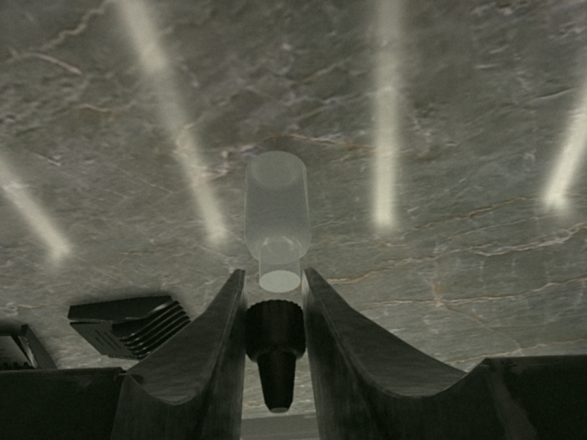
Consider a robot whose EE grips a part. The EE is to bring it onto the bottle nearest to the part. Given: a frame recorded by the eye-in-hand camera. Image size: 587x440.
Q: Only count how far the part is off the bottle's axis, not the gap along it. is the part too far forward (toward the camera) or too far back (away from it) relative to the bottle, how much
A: too far forward, 3.4 mm

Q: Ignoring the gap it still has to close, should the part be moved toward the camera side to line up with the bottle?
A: No

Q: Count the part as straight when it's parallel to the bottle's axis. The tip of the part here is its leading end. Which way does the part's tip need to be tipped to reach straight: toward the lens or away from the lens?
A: Away from the lens, by 2.3°.

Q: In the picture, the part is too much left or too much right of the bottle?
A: Too much left
